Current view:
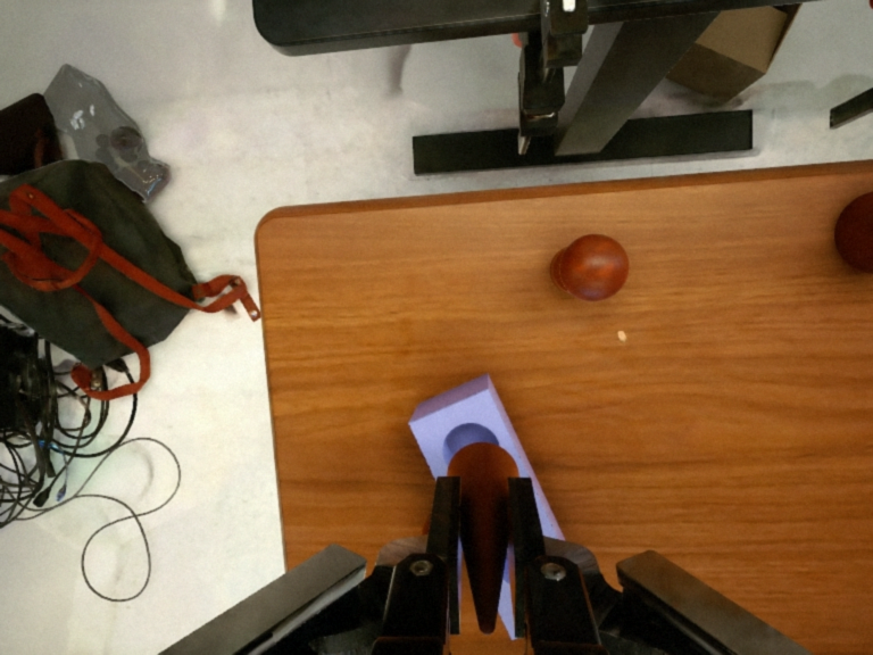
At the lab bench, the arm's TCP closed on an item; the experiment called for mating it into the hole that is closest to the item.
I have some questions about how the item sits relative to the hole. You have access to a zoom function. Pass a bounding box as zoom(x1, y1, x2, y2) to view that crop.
zoom(260, 295, 620, 655)
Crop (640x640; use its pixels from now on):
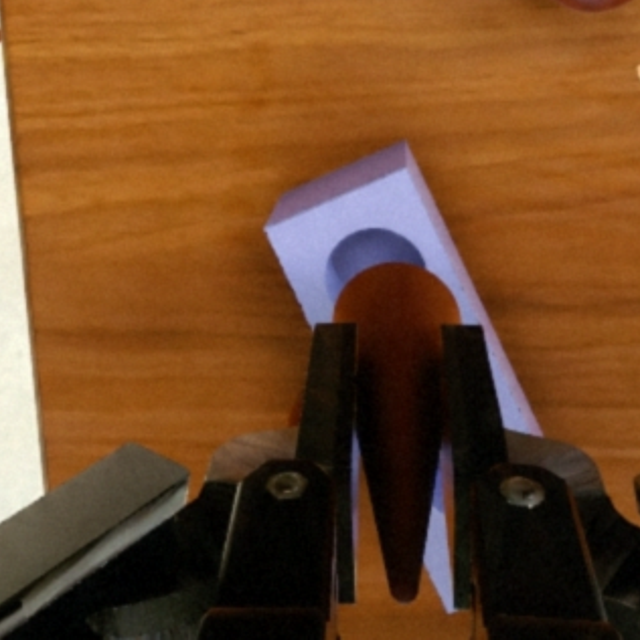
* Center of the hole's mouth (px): (375, 278)
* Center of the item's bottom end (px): (396, 323)
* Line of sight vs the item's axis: 23°
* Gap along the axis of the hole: 0.0566 m
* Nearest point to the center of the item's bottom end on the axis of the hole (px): (368, 374)
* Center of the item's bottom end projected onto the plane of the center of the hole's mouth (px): (396, 239)
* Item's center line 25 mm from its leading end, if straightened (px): (396, 381)

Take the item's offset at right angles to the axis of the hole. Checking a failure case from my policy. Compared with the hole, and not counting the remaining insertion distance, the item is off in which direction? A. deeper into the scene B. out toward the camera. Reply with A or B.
B

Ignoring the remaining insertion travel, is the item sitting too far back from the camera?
No.

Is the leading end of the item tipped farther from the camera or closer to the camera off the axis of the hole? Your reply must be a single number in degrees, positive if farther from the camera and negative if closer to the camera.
-1
